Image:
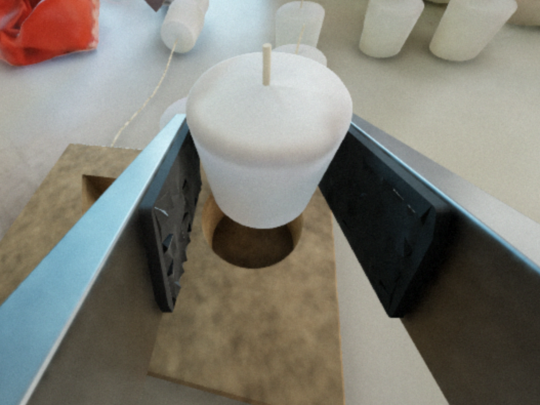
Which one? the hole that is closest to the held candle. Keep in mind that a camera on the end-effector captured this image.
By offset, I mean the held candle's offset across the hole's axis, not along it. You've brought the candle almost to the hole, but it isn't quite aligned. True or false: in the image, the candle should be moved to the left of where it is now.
True
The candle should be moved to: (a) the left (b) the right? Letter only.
a
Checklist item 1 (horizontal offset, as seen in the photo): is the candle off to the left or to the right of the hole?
Right
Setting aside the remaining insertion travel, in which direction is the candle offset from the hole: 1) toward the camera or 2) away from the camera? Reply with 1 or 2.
2
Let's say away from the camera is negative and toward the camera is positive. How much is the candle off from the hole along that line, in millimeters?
-5.8 mm
